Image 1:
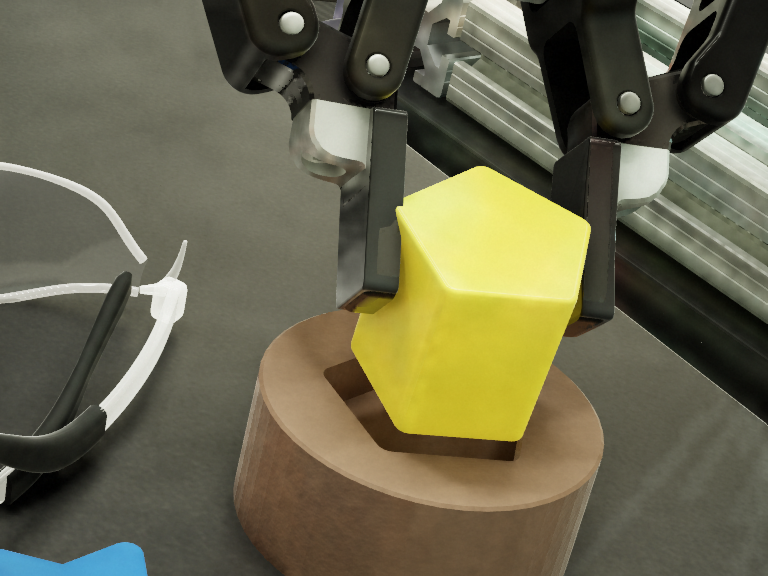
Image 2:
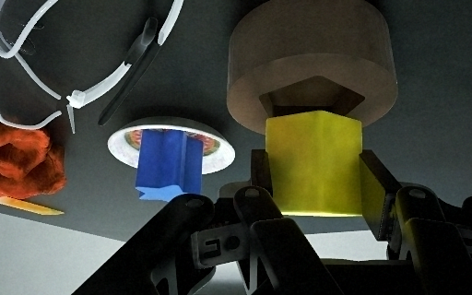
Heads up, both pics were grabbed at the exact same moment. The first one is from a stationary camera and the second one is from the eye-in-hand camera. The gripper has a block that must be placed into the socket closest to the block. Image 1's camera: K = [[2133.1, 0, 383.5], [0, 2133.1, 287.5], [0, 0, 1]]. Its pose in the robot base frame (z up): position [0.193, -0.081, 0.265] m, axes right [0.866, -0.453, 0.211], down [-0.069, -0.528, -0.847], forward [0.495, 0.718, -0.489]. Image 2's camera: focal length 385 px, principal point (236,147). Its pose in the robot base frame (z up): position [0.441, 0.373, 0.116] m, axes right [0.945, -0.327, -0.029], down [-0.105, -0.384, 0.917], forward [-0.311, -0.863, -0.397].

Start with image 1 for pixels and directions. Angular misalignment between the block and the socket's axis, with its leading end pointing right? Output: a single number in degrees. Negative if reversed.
-3
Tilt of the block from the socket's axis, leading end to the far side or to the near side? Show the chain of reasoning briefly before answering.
If it were straight, the block would be seen about 59° from end-on
It's seen about 47° from end-on
Its back end leans 59 - 47 = 12° to the near side, so its leading end points to the far side
Answer: Far side
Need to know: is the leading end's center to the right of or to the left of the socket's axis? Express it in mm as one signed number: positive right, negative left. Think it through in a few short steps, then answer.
Leading end at (447,376), socket at (433,400)
Gap along the axis ≈ 7.8 mm
Pushed straight in, it lands at (439,407)
Its miss has a component of 7.6 px right
Scale that way ≈ 4.81 px/mm
Offset = 7.6 / 4.81 = 1.6 mm
Answer: 1.6
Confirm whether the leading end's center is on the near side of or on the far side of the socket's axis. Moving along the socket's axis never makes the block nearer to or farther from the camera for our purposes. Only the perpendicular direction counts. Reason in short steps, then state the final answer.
Image 1: leading end at (447,376), socket at (433,400)
Image 2: leading end at (311,123), socket at (309,105)
Let g be the gap along the axis, d the offset away from image 1's camera, and s the offset to the right in image 1
s ≈ 1.6 mm
In image 1 it looks 5.7 mm out along the axis: 0.85 g + 0.53 d = 5.7
In image 2 it looks 8.0 mm out along the axis: 0.87 g - 0.43 d + 0.24 s = 8.0
Solving: g = 7.8 mm, d = -1.8 mm
Answer: Near side
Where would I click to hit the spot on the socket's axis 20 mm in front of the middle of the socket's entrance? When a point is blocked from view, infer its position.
(455,320)
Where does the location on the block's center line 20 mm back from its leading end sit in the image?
(472,306)
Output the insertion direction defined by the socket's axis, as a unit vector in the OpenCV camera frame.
[-0.21, 0.85, 0.49]
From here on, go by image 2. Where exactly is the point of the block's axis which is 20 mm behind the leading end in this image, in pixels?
(311,168)
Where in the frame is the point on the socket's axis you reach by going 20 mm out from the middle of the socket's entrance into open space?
(311,147)
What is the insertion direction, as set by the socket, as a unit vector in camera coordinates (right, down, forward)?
[0.03, -0.92, 0.40]
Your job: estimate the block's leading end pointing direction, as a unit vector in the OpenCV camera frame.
[0.04, -0.98, 0.20]
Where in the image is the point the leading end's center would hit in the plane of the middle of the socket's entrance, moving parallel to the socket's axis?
(310,108)
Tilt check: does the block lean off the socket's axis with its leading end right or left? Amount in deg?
3 degrees right
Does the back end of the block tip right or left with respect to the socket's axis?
Left
